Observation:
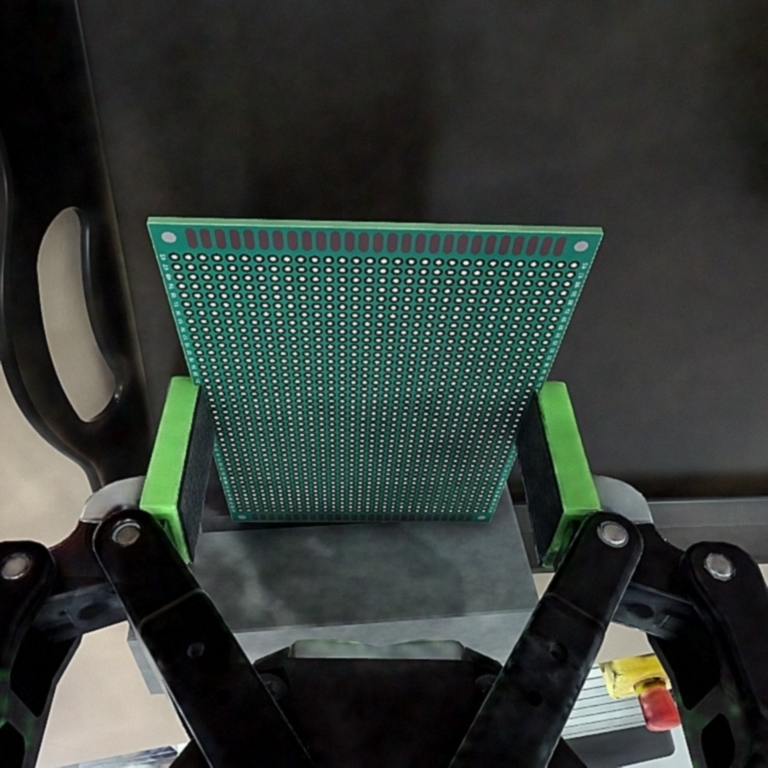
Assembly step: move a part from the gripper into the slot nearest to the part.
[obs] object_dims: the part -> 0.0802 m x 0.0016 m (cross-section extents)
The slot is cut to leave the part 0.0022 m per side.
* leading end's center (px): [362, 519]
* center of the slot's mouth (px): [334, 517]
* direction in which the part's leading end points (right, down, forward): [-0.05, 0.59, 0.81]
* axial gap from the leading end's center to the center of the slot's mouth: 1.9 mm
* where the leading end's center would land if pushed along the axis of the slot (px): [362, 523]
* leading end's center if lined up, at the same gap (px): [334, 513]
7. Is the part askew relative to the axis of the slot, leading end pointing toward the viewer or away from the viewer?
away
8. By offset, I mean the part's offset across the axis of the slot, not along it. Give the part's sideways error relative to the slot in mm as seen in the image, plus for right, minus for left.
+8.8 mm
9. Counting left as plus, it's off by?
-8.8 mm
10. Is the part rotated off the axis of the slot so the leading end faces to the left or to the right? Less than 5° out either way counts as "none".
none
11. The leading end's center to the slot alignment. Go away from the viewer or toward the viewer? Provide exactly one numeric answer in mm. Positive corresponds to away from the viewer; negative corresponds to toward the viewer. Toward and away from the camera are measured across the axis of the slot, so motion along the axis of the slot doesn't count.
2.1
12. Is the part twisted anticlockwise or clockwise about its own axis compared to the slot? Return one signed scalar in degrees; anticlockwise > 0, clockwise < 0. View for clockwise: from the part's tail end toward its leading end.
-4
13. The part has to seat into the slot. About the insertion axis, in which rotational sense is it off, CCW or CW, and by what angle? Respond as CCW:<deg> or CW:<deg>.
CW:4
